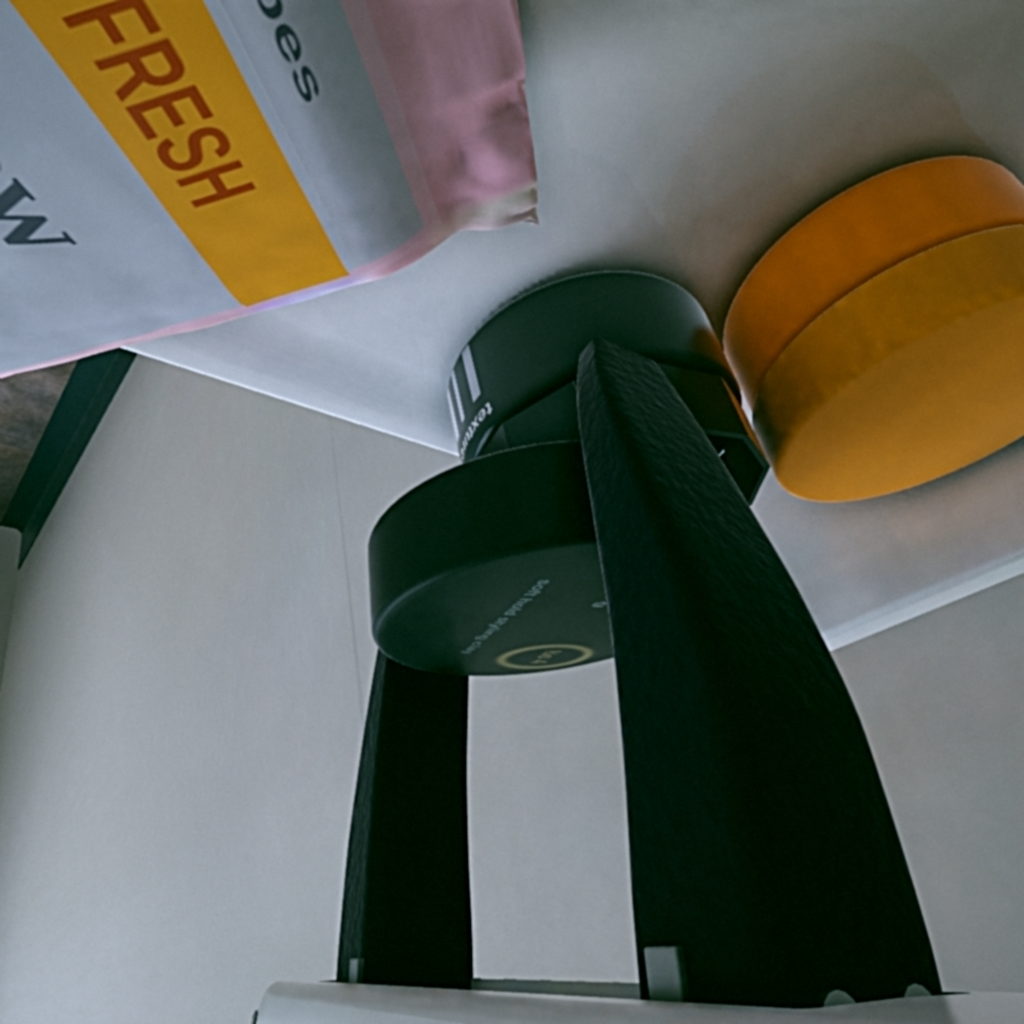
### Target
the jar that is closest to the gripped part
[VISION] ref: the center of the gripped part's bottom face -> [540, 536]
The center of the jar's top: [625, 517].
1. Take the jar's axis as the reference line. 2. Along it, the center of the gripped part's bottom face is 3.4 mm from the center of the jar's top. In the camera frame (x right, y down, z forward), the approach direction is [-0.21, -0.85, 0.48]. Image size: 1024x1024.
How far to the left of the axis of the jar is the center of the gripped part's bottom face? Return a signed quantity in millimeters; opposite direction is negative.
19.0

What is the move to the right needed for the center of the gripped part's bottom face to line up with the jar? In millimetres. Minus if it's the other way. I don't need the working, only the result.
19.0

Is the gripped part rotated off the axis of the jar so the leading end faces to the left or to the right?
Right

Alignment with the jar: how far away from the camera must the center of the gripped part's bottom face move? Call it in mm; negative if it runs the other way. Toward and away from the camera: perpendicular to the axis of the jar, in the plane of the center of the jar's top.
9.8

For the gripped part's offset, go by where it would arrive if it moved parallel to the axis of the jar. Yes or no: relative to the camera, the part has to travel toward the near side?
No

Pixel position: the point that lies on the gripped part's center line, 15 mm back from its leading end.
[552, 601]

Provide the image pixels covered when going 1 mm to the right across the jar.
4.4

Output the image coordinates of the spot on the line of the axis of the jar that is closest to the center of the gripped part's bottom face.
[629, 530]

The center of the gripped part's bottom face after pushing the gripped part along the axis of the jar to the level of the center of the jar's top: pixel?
[536, 522]
